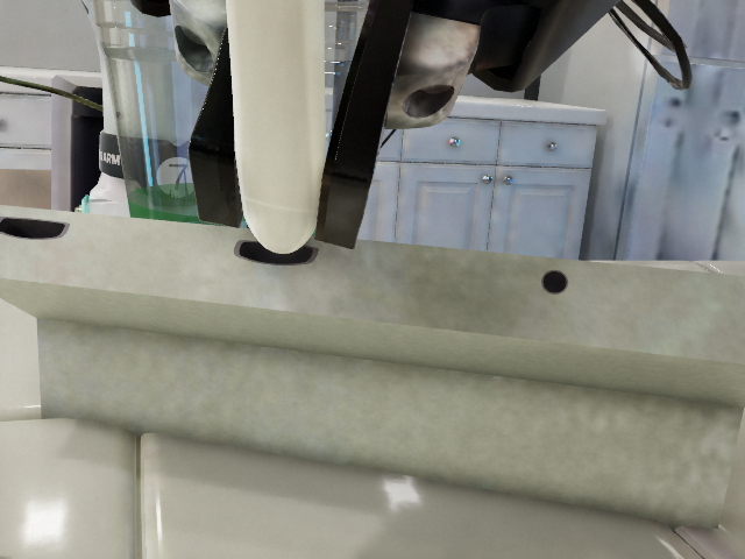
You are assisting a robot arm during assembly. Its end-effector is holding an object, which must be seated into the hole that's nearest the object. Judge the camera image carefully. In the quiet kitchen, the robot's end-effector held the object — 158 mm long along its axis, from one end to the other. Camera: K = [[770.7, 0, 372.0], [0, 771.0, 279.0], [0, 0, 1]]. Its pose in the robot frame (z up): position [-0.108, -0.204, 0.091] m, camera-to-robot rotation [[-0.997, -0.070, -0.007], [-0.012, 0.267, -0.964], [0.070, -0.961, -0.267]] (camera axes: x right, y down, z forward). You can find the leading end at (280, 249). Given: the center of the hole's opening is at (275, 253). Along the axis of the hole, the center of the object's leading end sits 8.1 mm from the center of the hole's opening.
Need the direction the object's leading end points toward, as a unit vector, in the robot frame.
[0.08, -0.81, -0.58]
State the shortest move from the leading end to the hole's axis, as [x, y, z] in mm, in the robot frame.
[3.4, -1.9, 1.7]
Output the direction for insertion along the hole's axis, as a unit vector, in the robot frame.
[-0.17, -0.80, -0.57]
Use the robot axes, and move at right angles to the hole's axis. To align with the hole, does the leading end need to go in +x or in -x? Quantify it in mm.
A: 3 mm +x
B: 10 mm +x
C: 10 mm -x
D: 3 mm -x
A
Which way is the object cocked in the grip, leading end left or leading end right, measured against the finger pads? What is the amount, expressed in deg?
0 degrees
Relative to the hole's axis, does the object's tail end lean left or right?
Right
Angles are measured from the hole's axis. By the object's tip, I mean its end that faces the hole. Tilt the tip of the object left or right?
Right
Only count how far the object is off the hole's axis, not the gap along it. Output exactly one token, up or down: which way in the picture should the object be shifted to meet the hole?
up
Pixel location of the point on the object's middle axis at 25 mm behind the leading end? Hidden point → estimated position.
(279, 189)
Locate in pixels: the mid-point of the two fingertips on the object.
(276, 202)
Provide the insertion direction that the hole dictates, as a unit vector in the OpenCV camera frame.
[0.14, 0.35, 0.93]
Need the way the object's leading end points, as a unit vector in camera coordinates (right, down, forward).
[-0.11, 0.34, 0.94]
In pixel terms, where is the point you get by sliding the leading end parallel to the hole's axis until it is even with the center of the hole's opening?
(291, 265)
